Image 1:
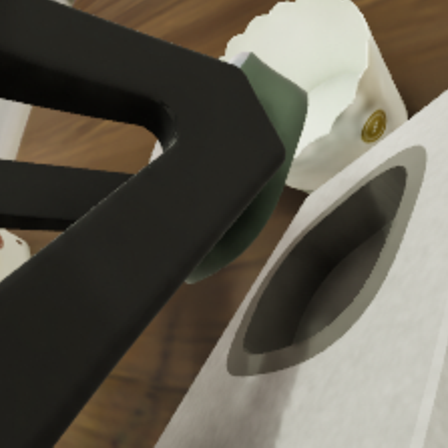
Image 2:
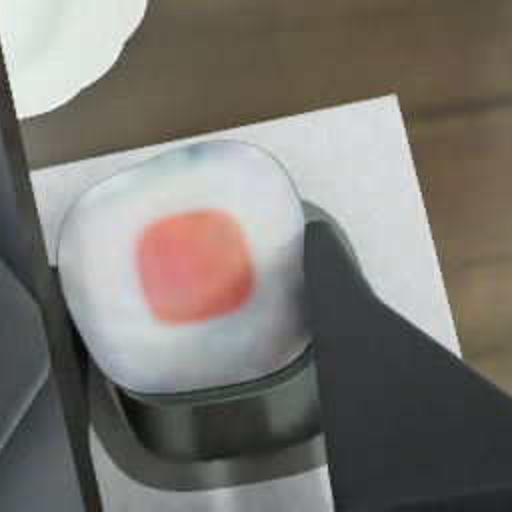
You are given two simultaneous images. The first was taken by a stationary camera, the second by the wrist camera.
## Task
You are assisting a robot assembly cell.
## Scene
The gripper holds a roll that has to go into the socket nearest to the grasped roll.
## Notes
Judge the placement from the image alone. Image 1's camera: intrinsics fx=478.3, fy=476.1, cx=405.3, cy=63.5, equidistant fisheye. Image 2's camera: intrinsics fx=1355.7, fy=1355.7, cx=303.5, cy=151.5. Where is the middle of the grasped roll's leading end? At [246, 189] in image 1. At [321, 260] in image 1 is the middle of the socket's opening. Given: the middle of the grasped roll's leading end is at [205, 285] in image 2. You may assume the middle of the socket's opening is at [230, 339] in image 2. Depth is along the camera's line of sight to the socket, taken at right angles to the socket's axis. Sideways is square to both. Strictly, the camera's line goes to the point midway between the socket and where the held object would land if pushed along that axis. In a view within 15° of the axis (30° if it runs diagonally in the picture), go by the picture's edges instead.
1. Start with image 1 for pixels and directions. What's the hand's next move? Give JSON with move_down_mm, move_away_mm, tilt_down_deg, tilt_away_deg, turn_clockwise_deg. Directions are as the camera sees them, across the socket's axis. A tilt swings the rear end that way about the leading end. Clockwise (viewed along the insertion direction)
{"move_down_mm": 0.7, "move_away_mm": -1.3, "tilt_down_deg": -10, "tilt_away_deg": 10, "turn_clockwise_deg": 0}
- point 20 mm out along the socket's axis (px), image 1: [227, 179]
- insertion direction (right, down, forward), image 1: [0.70, 0.70, 0.14]
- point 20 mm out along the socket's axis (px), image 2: [206, 283]
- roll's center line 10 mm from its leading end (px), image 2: [196, 271]
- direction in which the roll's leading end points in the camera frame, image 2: [0.05, 0.29, 0.96]
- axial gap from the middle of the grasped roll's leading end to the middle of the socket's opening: 16.7 mm
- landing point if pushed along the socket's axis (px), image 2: [225, 331]
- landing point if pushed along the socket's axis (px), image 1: [322, 255]
